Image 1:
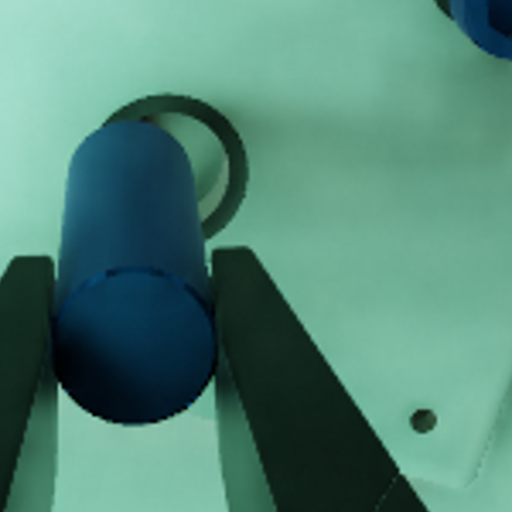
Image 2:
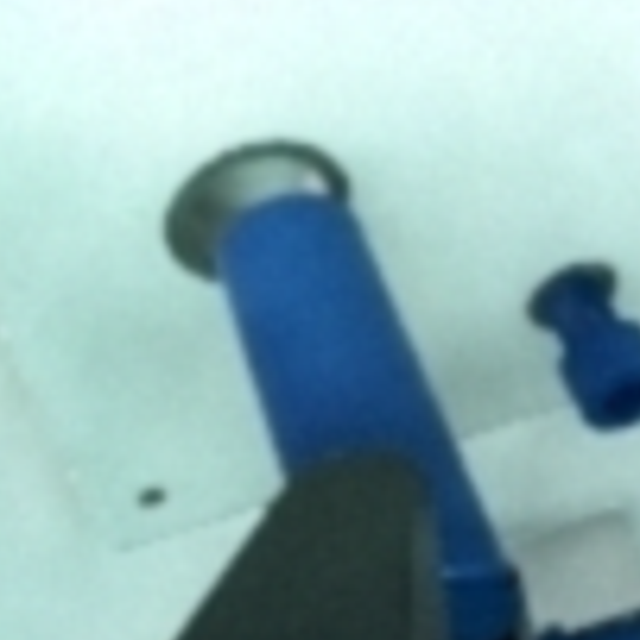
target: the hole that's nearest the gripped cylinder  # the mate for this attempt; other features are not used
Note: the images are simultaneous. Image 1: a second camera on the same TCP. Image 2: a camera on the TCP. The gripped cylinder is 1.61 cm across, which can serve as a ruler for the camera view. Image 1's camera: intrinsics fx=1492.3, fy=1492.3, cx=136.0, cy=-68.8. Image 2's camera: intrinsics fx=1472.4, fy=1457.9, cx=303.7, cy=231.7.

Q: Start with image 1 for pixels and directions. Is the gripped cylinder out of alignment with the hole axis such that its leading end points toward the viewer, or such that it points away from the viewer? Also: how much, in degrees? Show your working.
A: Leading end at [130, 180]
30 mm back along its center line: [132, 271]
If it were straight, that would be at [137, 269]
The difference has a component of 1.3 px away from the viewer
At about 8.87 px/mm, that's 1.3 / 8.87 = 0.1 mm
Its back end leans asin(0.1 / 30) = 0° that way
So: 0 degrees
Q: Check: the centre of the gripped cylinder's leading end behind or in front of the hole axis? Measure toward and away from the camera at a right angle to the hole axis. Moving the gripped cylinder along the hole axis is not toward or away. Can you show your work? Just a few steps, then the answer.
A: Image 1: leading end at [130, 180], hole at [166, 173]
Image 2: leading end at [288, 246], hole at [258, 215]
Let g be the gap along the axis, d the offset away from image 1's camera, and s the offset to the right in image 1
s ≈ -4.8 mm
In image 1 it looks 0.1 mm out along the axis: 0.31 g + 0.95 d + 0.04 s = 0.1
In image 2 it looks 4.2 mm out along the axis: 0.7 g + 0.25 d + 0.68 s = 4.2
Solving: g = 11.9 mm, d = -3.6 mm
So: In front
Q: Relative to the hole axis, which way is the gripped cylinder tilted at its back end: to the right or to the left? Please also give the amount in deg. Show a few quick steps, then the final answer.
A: Leading end at [130, 180]
30 mm back along its center line: [132, 271]
If it were straight, that would be at [137, 269]
The difference has a component of 5.4 px to the left
At about 9.32 px/mm, that's 5.4 / 9.32 = 0.6 mm
Its back end leans asin(0.6 / 30) = 1° that way, so its leading end points to the right
So: Left, 1 degree
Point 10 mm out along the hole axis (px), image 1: [170, 197]
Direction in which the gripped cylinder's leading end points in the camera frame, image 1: [-0.01, -0.16, 0.99]
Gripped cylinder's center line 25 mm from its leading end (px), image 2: [352, 417]
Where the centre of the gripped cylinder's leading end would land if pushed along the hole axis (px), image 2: [260, 176]
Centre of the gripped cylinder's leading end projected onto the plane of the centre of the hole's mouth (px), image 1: [127, 152]
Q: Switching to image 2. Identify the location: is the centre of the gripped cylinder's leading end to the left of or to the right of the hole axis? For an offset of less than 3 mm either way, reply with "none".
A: none
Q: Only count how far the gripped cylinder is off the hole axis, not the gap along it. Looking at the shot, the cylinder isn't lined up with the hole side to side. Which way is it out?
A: Right
